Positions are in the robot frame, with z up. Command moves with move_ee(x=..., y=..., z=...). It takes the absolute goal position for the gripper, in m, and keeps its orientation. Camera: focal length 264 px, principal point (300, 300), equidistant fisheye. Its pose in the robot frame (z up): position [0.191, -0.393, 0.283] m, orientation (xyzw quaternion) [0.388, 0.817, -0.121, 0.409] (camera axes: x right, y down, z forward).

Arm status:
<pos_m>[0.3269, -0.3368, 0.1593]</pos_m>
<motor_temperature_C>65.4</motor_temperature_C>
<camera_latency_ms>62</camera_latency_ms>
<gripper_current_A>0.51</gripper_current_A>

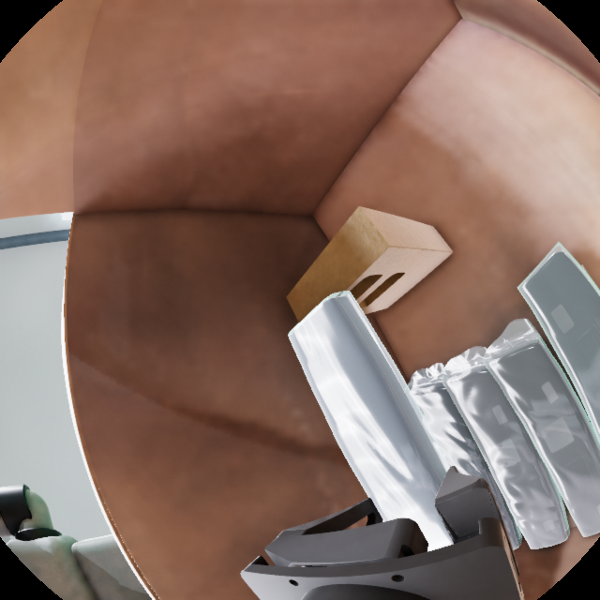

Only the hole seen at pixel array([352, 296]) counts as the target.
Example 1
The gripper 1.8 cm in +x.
move_ee(x=0.3449, y=-0.3368, z=0.1593)
